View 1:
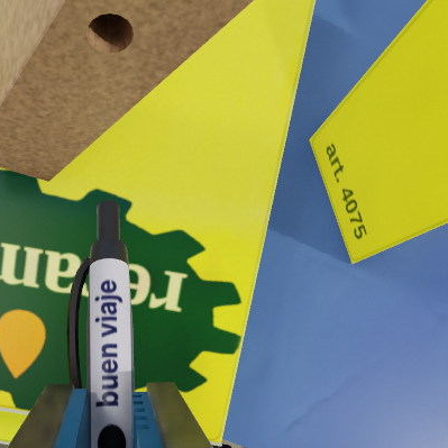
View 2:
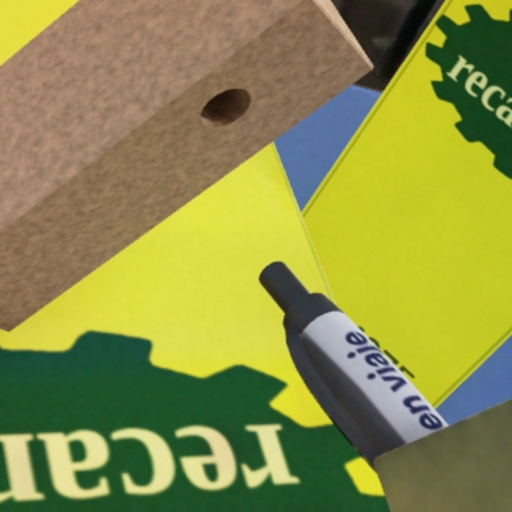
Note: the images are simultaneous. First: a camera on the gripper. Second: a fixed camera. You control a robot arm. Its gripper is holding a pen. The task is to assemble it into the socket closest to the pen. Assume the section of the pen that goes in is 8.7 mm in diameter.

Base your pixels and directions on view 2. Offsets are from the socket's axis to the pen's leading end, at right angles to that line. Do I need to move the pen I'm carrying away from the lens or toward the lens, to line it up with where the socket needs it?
I need to move it toward the lens.

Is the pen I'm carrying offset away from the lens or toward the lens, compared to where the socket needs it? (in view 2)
It's offset away from the lens.

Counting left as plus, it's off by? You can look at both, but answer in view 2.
6.2 mm

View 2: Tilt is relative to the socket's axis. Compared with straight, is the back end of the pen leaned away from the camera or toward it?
Toward the camera

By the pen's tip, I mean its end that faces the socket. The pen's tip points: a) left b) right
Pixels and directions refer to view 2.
a
